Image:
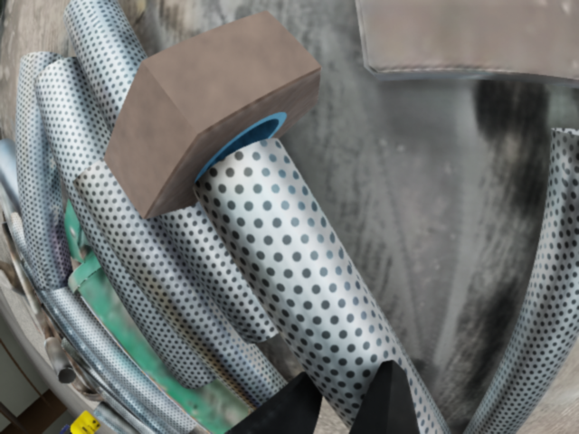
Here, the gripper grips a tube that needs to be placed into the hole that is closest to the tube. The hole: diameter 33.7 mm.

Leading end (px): [236, 166]
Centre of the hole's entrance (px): [241, 150]
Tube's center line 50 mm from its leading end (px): [313, 297]
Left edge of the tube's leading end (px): [195, 192]
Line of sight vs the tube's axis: 76 degrees
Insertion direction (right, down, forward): [-0.62, -0.78, -0.07]
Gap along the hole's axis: 4.6 mm
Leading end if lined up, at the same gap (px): [249, 160]
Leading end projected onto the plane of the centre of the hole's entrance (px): [228, 155]

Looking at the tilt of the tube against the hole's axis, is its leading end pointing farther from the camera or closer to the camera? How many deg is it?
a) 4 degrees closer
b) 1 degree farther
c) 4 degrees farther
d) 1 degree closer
c

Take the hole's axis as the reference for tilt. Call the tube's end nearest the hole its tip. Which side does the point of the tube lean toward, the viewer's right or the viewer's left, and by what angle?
The viewer's right, 8°

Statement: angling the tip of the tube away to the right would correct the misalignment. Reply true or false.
false

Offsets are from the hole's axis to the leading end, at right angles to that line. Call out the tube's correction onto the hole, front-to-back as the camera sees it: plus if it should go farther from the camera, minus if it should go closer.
+6.3 mm

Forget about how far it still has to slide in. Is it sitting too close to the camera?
Yes
